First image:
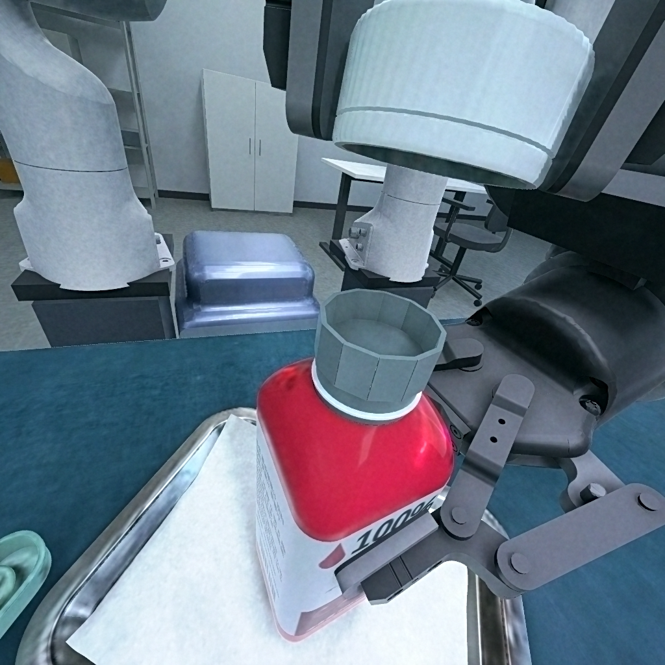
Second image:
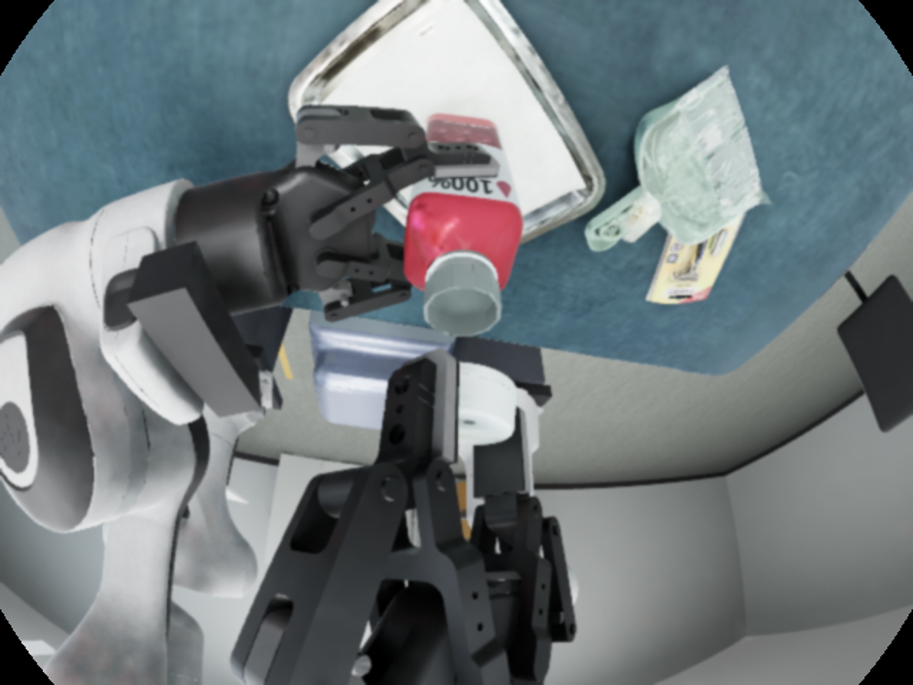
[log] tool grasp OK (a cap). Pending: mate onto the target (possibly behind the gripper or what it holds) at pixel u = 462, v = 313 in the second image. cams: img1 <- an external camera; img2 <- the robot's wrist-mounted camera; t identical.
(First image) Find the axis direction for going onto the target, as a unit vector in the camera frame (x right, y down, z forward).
[-0.16, 0.81, 0.56]

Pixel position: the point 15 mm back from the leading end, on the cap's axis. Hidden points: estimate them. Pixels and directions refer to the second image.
(459, 423)

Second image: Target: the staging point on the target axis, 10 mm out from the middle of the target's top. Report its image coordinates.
(462, 331)

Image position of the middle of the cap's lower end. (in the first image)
(429, 166)

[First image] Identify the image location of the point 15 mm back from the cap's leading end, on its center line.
(458, 74)

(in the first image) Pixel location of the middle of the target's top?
(383, 318)

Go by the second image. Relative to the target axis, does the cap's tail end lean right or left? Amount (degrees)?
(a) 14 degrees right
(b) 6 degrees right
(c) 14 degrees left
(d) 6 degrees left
d

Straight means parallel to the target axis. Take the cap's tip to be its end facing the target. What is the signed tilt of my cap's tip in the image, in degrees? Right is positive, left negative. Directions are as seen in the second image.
6°

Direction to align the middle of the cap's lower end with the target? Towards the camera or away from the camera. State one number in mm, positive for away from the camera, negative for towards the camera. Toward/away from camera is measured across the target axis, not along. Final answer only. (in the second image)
0.3

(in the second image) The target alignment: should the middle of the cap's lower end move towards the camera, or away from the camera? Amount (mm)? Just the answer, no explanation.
Away, 0.3 mm

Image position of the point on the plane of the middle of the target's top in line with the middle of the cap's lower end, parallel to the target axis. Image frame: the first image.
(383, 319)

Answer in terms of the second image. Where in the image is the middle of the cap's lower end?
(463, 387)

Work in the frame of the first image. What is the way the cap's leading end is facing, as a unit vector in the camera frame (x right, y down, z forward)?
[-0.20, 0.87, 0.45]

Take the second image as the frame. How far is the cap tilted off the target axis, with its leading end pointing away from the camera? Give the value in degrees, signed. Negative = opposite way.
-4

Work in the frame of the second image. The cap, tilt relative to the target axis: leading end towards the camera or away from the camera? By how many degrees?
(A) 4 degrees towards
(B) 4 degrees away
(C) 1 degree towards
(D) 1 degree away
A

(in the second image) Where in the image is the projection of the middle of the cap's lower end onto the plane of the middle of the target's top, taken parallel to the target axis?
(462, 313)

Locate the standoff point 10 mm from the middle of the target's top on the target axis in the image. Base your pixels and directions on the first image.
(392, 285)

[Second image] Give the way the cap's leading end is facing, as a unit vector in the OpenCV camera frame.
[0.11, -0.85, 0.52]

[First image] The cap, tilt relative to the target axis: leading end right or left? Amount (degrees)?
Left, 1 degree
